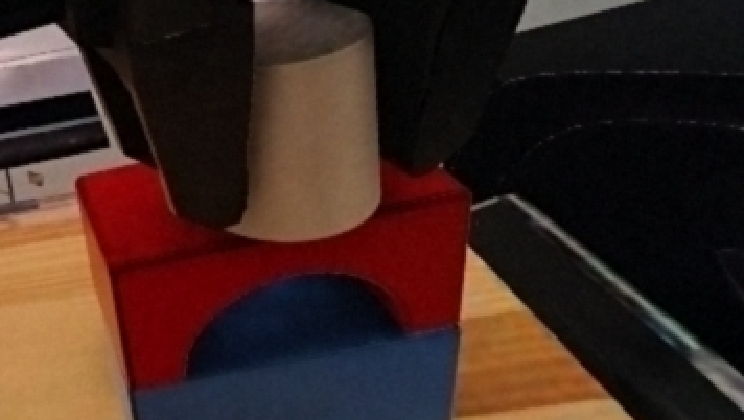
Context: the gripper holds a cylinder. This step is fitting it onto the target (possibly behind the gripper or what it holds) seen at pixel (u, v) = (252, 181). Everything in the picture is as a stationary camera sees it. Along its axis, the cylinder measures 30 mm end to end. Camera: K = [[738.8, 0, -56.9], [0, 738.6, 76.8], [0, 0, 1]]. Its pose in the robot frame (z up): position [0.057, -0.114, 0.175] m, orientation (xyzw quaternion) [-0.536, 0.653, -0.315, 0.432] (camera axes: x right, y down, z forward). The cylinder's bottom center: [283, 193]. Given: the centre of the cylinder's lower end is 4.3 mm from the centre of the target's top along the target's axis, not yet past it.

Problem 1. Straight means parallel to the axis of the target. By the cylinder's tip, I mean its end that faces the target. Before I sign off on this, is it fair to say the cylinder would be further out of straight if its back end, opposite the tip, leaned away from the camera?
Yes

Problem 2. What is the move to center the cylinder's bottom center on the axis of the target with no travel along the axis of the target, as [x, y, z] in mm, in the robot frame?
[10.2, 0.9, 0.0]

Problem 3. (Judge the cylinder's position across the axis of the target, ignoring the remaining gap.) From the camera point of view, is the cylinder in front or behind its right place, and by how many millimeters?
In front, 9 mm

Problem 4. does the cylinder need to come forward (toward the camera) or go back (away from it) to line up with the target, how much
back, 9 mm

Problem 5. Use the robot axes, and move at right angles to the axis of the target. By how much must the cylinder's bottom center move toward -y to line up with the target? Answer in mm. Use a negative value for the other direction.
-1

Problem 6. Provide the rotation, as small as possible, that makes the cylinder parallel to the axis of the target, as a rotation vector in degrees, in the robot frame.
[1, -5, 0]

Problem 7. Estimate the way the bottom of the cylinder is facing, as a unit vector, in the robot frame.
[-0.09, -0.01, -1.00]

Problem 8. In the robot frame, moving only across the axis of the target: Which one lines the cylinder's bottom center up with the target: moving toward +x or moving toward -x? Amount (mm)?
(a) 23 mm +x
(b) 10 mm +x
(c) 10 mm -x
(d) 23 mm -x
b

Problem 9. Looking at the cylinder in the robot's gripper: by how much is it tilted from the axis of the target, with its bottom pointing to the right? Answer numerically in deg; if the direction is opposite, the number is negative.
3

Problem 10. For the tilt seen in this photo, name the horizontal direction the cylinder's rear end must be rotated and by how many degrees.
Right, 3°

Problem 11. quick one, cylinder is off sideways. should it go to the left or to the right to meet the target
to the left

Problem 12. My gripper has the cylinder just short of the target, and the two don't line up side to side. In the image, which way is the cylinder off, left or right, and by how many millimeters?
Right, 5 mm

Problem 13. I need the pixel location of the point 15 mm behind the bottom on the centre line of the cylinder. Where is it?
[274, 113]

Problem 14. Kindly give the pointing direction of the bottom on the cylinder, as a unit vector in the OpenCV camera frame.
[0.24, 0.91, 0.34]

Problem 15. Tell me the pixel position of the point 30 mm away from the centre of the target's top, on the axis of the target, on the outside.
[243, 33]

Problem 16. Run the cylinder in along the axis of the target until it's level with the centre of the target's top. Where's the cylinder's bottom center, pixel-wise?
[283, 213]

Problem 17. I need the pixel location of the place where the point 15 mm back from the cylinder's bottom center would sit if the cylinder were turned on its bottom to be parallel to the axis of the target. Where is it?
[280, 116]
